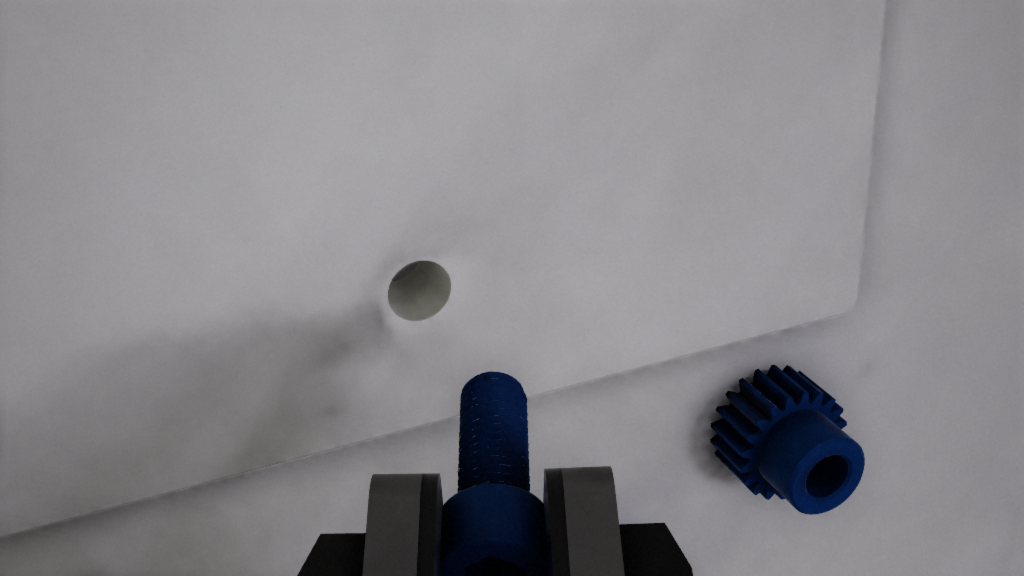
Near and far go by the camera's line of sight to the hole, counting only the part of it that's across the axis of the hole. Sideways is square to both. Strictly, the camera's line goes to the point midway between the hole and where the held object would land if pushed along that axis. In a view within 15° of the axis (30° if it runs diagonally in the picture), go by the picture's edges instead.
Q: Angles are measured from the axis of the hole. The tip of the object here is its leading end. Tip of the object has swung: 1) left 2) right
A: 2
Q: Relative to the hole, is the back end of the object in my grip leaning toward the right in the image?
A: No
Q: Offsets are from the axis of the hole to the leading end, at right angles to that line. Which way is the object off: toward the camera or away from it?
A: Away from the camera, 2 mm.
